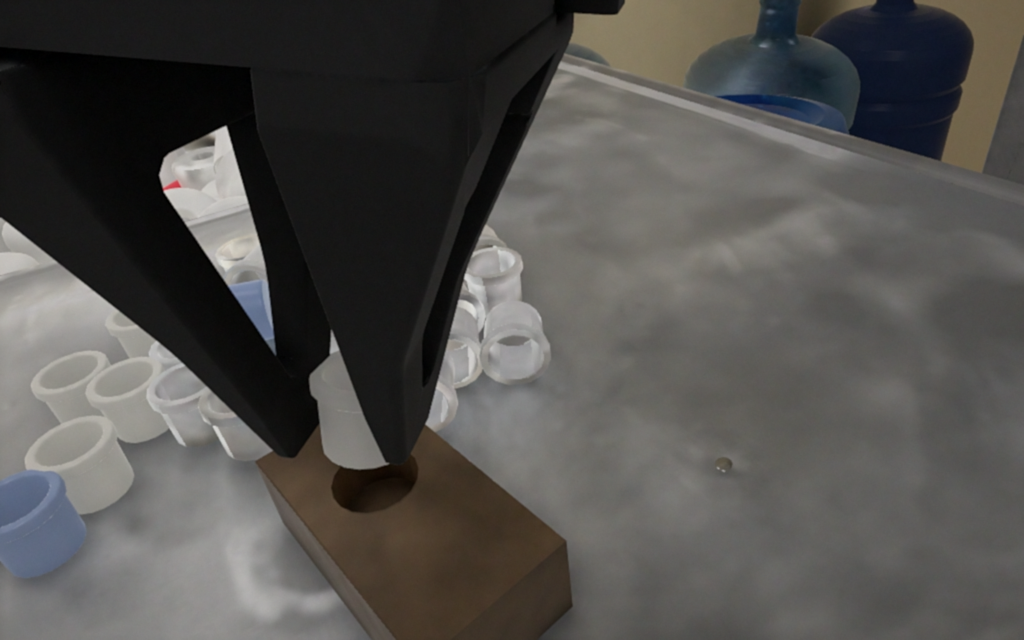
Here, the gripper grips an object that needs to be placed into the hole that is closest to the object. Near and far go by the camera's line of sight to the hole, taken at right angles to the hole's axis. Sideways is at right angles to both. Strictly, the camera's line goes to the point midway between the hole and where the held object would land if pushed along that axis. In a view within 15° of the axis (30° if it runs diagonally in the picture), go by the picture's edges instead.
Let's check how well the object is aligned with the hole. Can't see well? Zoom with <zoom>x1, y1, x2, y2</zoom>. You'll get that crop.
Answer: <zoom>280, 350, 460, 530</zoom>
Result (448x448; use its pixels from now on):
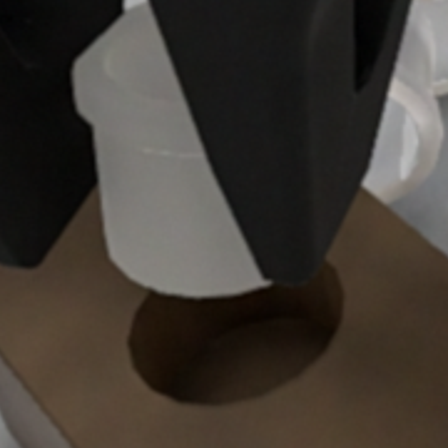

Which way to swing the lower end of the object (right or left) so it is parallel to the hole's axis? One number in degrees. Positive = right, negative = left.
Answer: 12

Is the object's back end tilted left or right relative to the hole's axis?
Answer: right

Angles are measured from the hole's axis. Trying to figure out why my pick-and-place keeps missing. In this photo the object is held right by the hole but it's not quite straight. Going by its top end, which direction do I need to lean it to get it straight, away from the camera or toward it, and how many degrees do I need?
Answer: Toward the camera, 5°

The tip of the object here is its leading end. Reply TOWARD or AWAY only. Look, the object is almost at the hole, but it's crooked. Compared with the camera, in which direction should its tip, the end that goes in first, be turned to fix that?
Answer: AWAY

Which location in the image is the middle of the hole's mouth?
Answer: [236, 317]

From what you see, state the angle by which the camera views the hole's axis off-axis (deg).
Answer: 45 degrees

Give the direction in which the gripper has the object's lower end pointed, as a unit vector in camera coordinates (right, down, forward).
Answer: [-0.06, 0.91, 0.42]

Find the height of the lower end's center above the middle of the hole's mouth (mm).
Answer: 9.6 mm

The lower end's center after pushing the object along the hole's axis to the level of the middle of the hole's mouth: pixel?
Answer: [241, 317]
